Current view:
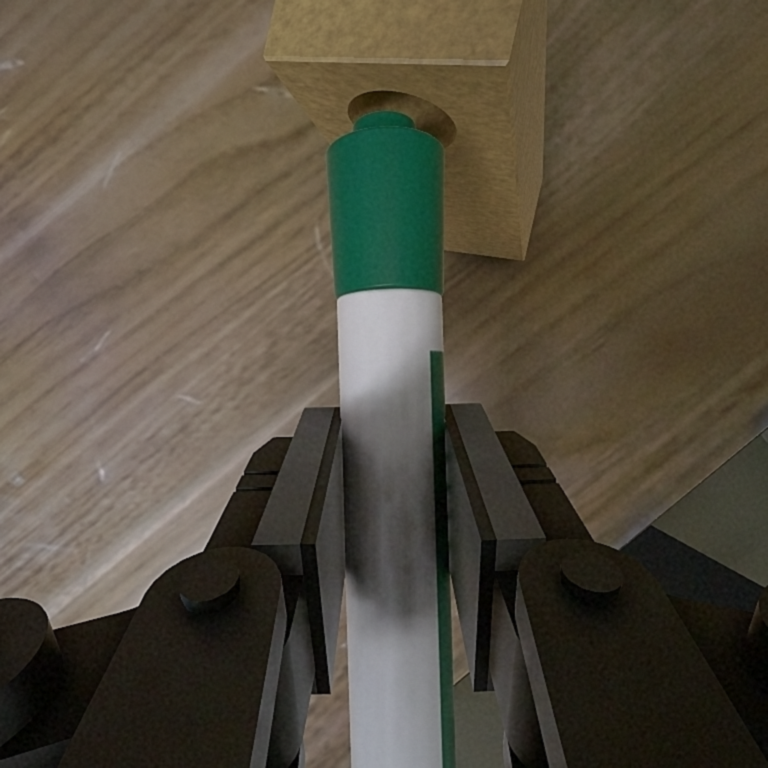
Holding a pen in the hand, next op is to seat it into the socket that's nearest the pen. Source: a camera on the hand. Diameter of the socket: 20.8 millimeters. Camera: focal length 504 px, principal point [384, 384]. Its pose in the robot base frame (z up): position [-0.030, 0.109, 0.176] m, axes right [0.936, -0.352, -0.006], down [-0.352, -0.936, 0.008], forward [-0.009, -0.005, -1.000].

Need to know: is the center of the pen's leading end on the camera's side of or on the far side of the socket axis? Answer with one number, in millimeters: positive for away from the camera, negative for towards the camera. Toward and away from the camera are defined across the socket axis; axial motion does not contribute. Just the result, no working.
-14.2

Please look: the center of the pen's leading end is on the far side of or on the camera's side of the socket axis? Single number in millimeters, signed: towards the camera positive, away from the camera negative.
+14.2

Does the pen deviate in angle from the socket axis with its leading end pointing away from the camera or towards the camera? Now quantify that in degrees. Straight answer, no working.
away, 2°

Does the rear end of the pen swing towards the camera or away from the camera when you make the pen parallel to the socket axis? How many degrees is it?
away, 2°

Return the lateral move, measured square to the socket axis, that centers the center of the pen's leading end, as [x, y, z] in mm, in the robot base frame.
[1.3, -0.8, -14.4]

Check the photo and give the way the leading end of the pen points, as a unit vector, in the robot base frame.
[0.32, 0.95, 0.00]

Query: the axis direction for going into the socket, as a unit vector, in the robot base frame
[0.54, 0.84, 0.00]

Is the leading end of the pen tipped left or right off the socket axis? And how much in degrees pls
left, 14°

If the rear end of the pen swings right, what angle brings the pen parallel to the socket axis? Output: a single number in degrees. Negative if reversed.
-14

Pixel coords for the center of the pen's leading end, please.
[384, 126]

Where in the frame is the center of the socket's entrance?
[401, 124]

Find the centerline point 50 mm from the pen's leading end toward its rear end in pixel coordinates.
[393, 441]

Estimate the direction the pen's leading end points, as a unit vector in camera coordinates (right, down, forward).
[-0.03, -1.00, 0.00]

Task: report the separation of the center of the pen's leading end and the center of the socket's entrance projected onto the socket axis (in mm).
8.1 mm

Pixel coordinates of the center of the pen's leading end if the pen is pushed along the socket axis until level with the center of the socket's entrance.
[395, 76]
